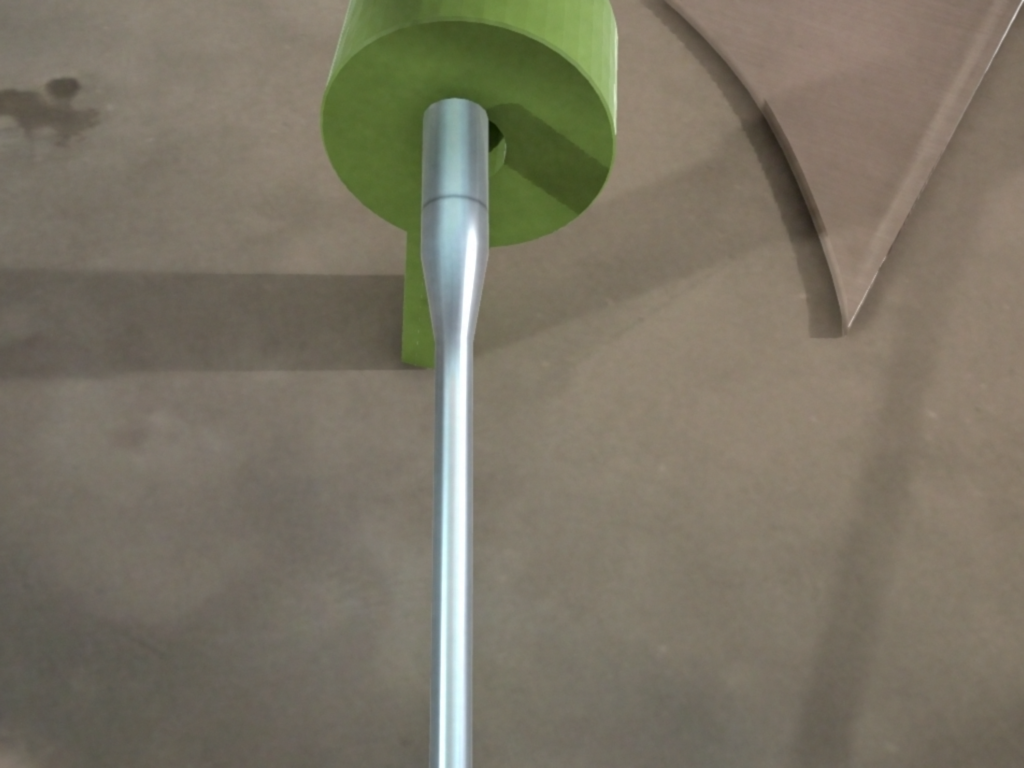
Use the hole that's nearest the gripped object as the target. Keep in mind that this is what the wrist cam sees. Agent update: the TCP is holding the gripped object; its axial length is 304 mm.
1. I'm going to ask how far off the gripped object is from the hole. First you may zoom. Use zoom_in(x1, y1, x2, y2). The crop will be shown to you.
zoom_in(250, 0, 740, 490)
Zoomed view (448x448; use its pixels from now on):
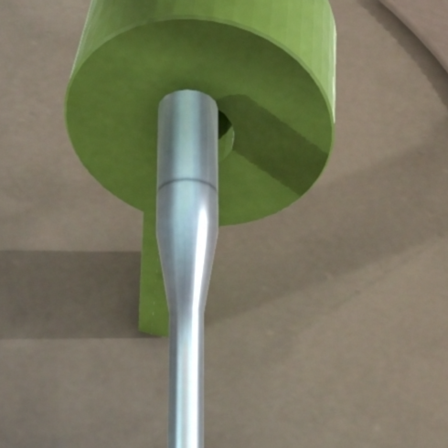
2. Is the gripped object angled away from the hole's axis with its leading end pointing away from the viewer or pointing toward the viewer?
toward
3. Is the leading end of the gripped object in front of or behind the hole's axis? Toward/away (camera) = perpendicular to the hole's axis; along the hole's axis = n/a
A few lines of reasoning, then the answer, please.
Leading end at (188, 107), hole at (198, 135)
Gap along the axis ≈ 5.0 mm
Pushed straight in, it lands at (190, 93)
Its miss has a component of 40.2 px toward the viewer
Scale that way ≈ 3.38 px/mm
Offset = 40.2 / 3.38 = 11.9 mm
Answer: in front
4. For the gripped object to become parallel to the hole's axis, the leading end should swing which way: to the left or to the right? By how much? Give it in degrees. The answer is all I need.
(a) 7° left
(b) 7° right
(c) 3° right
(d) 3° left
b
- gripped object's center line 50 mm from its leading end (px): (185, 324)
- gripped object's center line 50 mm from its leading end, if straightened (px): (160, 283)
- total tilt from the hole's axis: 21°
